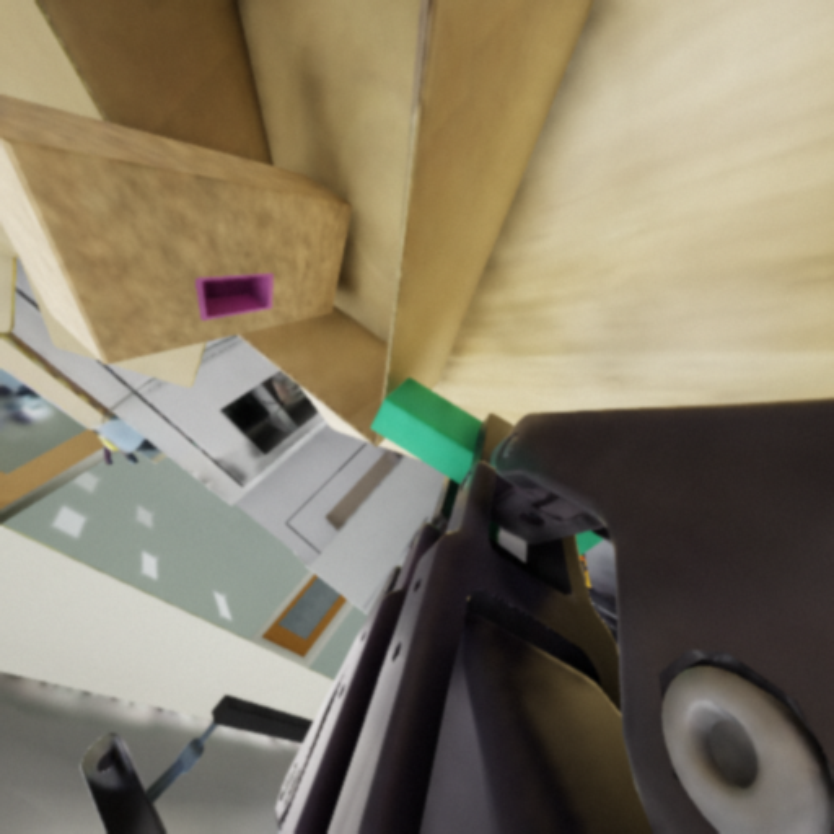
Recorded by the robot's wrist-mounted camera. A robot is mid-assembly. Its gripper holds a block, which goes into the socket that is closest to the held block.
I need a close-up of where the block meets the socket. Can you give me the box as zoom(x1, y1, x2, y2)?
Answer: zoom(80, 80, 560, 560)
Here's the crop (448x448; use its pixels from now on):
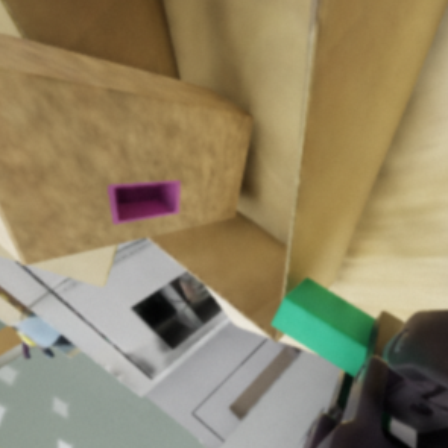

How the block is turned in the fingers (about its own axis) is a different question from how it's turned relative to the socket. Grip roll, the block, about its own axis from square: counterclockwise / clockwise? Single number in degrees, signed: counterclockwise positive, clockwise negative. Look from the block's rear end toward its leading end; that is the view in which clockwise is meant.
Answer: -3

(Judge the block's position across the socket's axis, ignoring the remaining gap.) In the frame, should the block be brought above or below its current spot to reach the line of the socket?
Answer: Below

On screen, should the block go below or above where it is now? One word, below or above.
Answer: below

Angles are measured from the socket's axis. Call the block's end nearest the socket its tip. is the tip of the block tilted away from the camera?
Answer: no

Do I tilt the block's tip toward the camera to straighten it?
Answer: No.

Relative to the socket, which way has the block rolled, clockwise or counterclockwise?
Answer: Clockwise

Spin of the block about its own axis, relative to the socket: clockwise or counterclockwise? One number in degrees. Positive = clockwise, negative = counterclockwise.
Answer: 11

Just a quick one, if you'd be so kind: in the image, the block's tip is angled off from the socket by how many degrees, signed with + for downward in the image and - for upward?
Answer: +6°

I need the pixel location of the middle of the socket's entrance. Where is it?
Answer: [148, 201]

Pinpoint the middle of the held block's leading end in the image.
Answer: [289, 298]

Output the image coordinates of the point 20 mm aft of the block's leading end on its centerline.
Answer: [328, 323]

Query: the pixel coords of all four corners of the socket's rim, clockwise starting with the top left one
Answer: [114, 187], [176, 183], [175, 211], [118, 221]

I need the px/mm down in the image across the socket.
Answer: 2.1

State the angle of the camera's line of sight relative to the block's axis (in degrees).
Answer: 82°

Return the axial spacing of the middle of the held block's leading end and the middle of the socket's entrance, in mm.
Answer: 86.1 mm

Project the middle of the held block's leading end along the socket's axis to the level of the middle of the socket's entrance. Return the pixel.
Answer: [154, 194]

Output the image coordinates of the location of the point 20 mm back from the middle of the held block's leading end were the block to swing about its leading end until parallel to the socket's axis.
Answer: [326, 326]
